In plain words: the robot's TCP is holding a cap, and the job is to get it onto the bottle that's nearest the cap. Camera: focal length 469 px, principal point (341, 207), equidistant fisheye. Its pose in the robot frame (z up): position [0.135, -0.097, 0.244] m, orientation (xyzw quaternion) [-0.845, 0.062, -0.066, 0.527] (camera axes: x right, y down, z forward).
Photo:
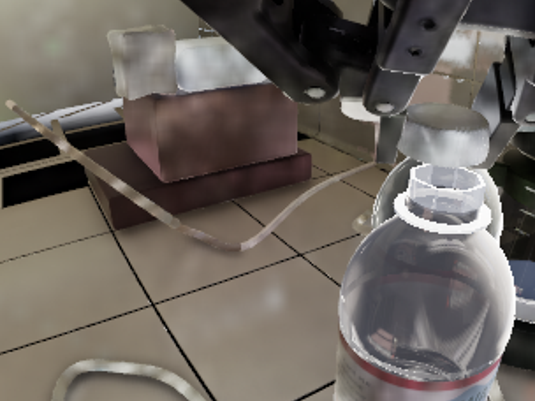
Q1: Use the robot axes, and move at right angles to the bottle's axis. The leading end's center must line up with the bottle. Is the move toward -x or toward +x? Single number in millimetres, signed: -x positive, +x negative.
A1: 0.5
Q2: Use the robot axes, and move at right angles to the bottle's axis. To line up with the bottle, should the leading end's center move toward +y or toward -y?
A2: -y
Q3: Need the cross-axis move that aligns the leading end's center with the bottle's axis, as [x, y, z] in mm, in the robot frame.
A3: [-0.5, -8.8, 0.0]
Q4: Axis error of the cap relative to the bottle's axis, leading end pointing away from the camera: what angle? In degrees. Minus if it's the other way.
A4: 4.4
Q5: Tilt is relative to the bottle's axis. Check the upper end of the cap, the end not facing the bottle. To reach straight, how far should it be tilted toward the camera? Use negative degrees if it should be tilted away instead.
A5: -4.4°
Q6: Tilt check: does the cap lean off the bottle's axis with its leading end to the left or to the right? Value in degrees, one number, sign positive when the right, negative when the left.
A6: -0.4
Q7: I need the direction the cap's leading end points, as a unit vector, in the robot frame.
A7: [0.02, 0.07, -1.00]
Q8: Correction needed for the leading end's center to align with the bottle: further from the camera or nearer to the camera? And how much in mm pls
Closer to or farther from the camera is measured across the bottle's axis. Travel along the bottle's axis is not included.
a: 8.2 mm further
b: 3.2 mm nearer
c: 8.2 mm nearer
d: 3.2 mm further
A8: c
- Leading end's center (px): (441, 148)
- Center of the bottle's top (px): (447, 176)
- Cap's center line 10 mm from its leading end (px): (445, 119)
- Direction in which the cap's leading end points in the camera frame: [-0.03, 0.86, 0.50]
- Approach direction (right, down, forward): [-0.05, 0.90, 0.44]
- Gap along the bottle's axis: 6.2 mm
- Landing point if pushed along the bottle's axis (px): (439, 166)
